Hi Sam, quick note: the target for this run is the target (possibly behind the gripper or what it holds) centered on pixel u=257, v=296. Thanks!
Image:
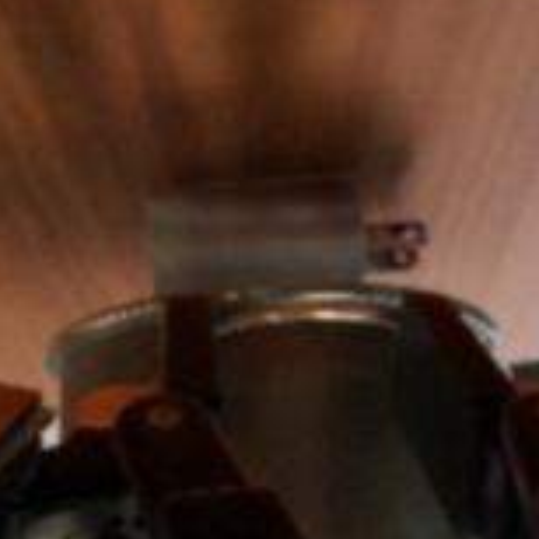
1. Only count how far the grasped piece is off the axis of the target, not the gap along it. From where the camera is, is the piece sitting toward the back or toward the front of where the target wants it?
front
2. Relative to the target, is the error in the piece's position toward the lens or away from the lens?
Toward the lens
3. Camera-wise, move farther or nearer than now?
Farther
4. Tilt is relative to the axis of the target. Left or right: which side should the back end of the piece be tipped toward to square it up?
Right
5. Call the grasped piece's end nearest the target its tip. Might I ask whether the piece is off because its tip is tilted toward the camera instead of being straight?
Yes
